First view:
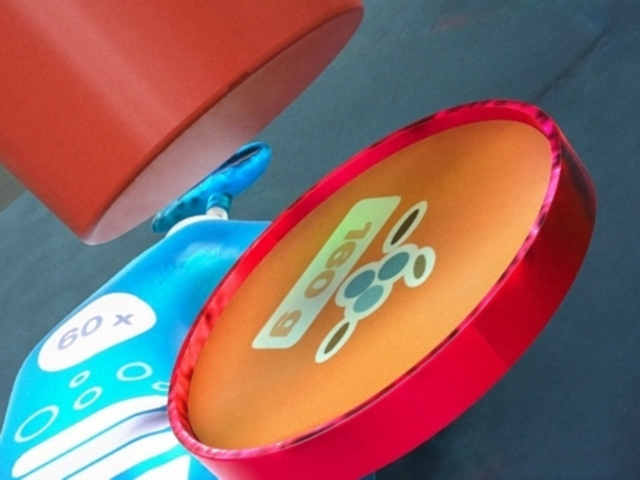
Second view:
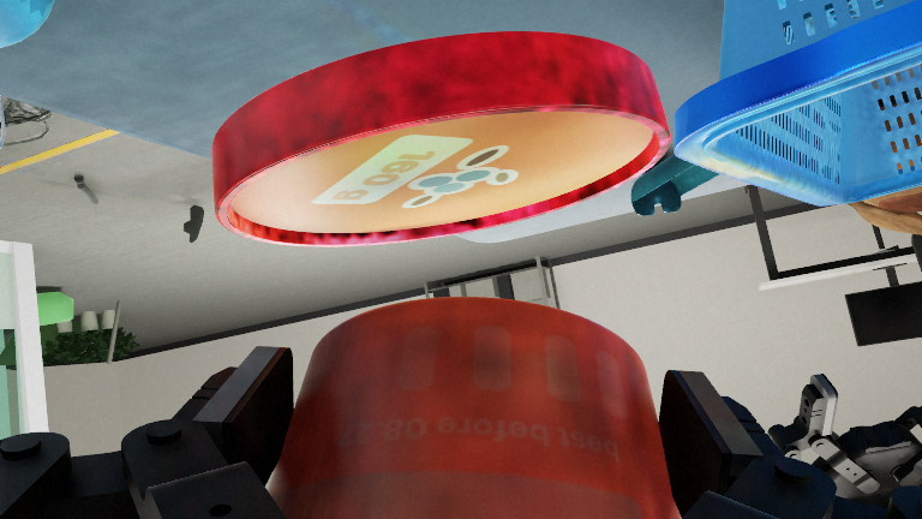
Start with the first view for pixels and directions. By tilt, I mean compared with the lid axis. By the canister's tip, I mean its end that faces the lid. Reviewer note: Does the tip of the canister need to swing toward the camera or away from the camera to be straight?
The tip needs to swing 29° away from the camera.

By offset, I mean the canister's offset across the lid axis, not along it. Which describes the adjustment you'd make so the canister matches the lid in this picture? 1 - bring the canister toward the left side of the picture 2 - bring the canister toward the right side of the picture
2
